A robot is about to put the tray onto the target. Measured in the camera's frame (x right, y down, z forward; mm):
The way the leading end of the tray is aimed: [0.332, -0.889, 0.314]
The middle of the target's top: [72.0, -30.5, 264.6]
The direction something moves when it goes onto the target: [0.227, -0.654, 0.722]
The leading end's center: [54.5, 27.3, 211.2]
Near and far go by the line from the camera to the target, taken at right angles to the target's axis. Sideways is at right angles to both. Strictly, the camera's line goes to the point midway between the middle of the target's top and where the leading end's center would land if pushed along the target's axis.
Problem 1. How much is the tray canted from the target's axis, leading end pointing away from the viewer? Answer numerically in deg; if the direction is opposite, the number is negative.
-26
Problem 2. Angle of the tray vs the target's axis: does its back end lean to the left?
Yes
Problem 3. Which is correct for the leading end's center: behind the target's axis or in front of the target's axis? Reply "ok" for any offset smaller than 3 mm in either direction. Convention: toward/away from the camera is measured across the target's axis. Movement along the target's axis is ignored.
Behind
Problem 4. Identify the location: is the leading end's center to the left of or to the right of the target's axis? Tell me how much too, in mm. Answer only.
Left, 0.3 mm
